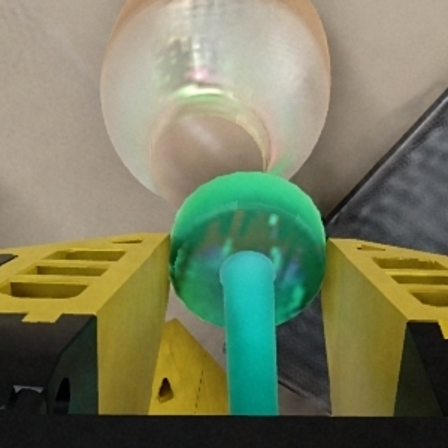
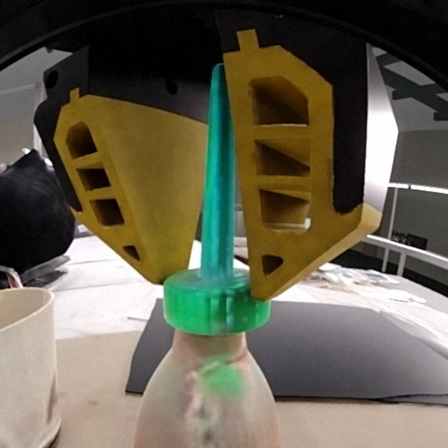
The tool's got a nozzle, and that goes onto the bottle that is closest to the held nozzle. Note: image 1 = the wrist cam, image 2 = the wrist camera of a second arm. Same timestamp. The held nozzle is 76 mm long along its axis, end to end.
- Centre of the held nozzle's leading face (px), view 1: x=248, y=235
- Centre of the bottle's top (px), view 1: x=207, y=167
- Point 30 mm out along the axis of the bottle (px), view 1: x=200, y=239
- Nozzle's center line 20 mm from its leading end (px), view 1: x=247, y=297
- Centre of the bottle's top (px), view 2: x=210, y=325
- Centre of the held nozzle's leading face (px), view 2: x=216, y=315
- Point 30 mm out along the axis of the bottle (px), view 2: x=213, y=241
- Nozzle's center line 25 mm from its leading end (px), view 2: x=215, y=235
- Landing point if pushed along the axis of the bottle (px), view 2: x=215, y=341
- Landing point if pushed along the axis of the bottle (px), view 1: x=248, y=216
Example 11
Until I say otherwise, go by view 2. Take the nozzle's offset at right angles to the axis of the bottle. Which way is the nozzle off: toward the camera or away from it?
Toward the camera, 14.7 mm.
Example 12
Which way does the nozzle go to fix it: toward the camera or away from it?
Away from the camera, 14.7 mm.
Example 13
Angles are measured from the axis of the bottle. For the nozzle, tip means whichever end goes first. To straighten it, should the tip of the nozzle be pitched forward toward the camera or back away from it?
The tip should be pitched forward toward the camera.
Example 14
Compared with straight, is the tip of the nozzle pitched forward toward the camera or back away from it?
The tip is pitched back away from the camera.
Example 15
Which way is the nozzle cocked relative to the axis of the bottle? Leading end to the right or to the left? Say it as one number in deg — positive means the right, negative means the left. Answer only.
3
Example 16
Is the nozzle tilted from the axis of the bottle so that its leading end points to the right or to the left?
Right
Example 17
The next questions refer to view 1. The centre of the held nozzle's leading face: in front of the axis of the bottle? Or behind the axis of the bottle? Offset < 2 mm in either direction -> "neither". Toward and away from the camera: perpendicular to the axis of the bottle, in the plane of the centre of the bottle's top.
Behind
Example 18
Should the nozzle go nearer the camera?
Yes
